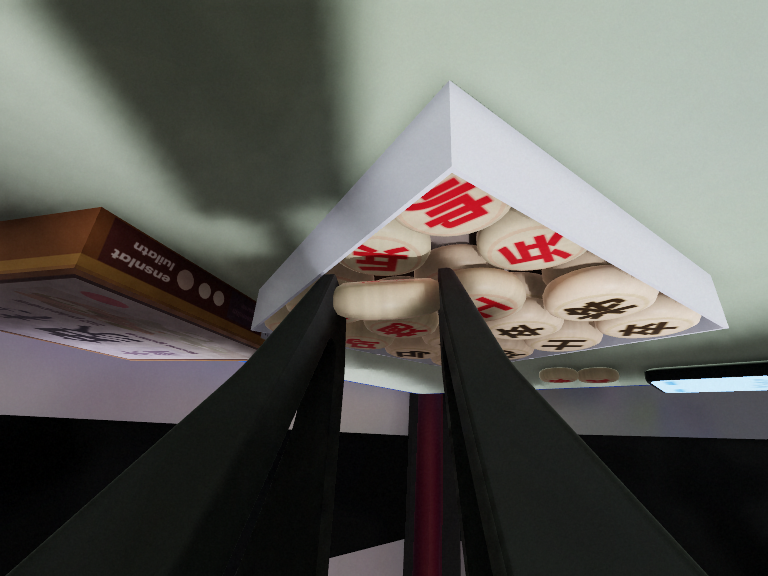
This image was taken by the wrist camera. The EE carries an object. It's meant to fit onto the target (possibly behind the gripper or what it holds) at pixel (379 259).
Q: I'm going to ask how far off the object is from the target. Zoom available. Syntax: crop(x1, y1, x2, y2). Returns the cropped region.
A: crop(270, 150, 500, 380)
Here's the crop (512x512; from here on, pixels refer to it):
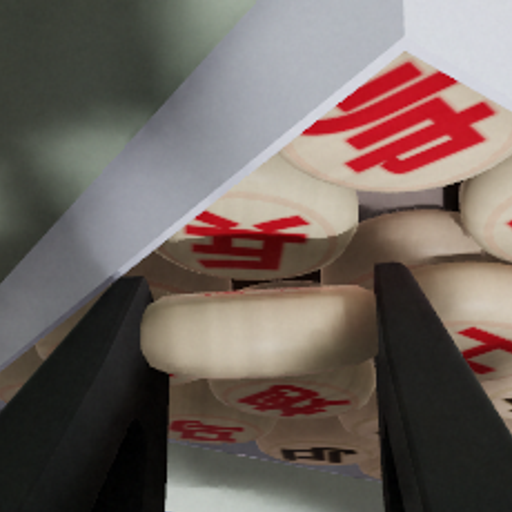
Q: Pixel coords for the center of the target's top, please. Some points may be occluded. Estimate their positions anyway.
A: (243, 242)
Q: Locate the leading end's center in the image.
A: (260, 290)
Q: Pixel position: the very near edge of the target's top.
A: (245, 186)
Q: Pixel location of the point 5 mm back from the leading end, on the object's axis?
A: (263, 336)
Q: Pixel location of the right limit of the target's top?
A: (349, 249)
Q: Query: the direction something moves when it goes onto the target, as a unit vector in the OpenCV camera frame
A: [0.05, -0.92, 0.39]
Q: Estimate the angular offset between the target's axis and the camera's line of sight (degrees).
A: 62
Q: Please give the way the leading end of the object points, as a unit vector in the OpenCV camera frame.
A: [-0.06, -1.00, -0.04]
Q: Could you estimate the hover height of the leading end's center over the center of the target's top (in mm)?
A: 8.1
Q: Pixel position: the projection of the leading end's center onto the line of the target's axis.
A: (239, 305)
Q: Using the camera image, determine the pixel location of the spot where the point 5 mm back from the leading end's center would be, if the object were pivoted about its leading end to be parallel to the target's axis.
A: (258, 333)
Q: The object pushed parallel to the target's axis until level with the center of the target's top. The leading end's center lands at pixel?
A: (264, 225)
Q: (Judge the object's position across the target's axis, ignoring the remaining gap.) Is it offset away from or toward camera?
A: Toward
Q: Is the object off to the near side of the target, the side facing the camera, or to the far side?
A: near
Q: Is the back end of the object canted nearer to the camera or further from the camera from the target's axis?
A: Further
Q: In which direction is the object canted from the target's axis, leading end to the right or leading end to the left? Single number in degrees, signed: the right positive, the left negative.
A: -7
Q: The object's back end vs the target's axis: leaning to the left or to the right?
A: Right
